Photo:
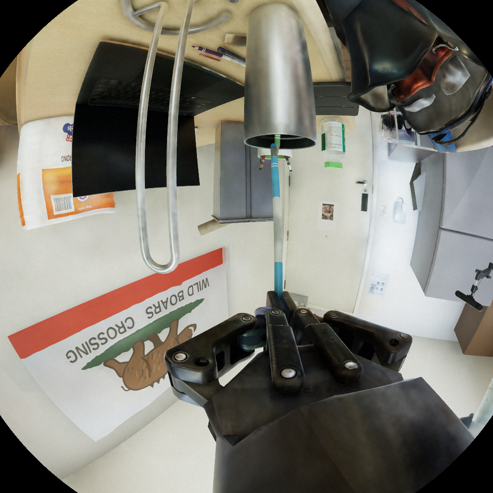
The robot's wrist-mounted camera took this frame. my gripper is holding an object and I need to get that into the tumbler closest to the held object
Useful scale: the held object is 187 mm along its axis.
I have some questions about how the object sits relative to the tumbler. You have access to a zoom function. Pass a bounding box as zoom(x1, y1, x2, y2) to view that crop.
zoom(210, 80, 360, 230)
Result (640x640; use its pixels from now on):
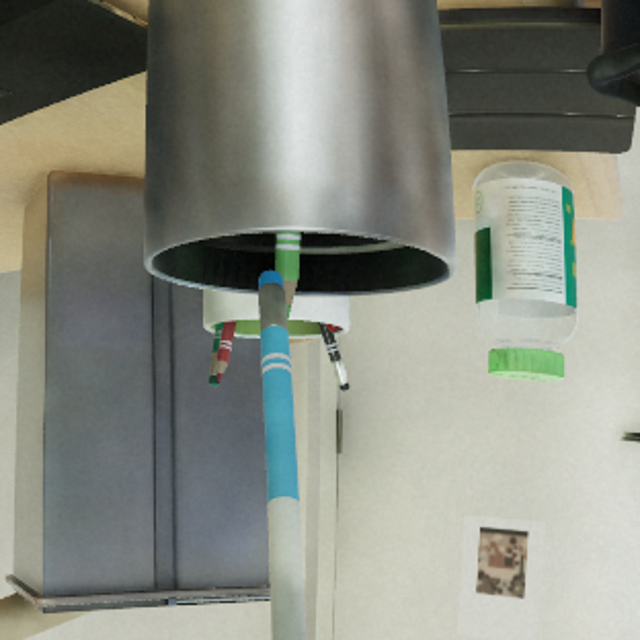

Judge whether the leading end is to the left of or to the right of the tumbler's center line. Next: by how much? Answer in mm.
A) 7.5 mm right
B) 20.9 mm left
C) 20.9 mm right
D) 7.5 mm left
D

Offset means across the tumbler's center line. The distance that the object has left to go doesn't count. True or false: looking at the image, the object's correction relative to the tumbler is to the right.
True

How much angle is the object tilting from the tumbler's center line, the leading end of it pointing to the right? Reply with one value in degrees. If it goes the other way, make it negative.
-3

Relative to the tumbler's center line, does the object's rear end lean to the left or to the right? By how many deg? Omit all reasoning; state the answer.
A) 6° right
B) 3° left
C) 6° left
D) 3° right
D

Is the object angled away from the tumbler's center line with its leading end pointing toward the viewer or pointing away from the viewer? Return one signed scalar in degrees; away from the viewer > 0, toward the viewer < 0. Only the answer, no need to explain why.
32

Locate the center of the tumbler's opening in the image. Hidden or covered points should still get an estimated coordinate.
[299, 268]

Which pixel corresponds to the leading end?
[270, 276]

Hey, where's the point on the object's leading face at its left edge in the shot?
[258, 276]

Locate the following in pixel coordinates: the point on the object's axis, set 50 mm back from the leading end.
[280, 434]

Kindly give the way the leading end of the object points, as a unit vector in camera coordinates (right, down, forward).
[0.02, -0.96, 0.27]

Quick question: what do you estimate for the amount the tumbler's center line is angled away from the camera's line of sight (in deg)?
78°

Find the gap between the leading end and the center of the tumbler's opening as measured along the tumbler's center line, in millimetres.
2.2 mm

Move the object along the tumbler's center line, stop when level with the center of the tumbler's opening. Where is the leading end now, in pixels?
[270, 268]

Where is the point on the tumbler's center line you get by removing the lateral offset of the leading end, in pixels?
[300, 276]

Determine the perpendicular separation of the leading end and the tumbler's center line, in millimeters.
7.5 mm

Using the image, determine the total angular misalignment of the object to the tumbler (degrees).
32°
